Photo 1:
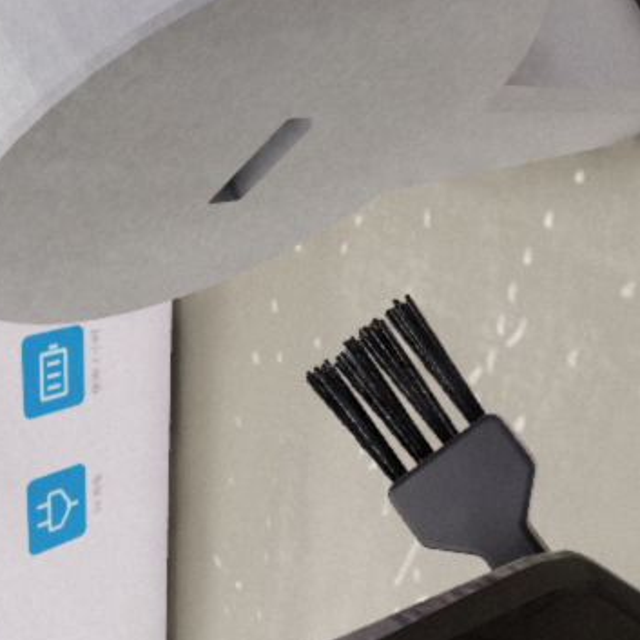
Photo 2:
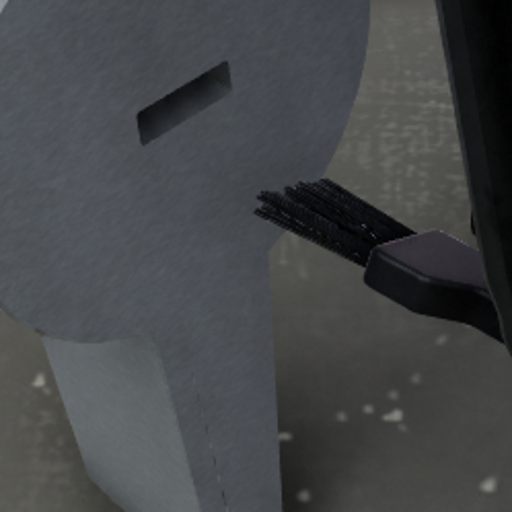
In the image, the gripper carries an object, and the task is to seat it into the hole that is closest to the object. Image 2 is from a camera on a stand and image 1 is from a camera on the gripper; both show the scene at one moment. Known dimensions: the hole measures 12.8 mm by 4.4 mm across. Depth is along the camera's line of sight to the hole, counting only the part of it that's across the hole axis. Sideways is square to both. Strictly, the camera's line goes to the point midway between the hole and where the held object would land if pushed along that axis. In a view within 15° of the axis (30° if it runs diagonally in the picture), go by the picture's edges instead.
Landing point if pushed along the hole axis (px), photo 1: (267, 171)
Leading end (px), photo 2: (286, 192)
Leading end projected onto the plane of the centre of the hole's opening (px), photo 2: (175, 125)
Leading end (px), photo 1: (353, 332)
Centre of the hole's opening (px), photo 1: (262, 161)
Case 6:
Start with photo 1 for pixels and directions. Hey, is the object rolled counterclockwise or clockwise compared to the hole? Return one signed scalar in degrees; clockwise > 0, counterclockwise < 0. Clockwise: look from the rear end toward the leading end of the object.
28
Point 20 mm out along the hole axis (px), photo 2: (323, 181)
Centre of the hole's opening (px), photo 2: (185, 102)
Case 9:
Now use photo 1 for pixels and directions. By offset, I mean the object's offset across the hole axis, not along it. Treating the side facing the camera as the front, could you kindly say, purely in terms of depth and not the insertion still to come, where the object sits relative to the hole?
Behind it
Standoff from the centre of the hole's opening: 1.66 cm
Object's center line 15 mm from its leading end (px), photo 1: (454, 469)
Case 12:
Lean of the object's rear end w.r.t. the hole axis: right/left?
Right
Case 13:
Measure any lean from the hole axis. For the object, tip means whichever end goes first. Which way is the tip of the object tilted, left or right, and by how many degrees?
Left, 8 degrees
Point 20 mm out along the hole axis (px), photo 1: (369, 361)
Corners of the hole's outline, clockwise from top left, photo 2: (135, 113), (228, 58), (232, 91), (141, 147)
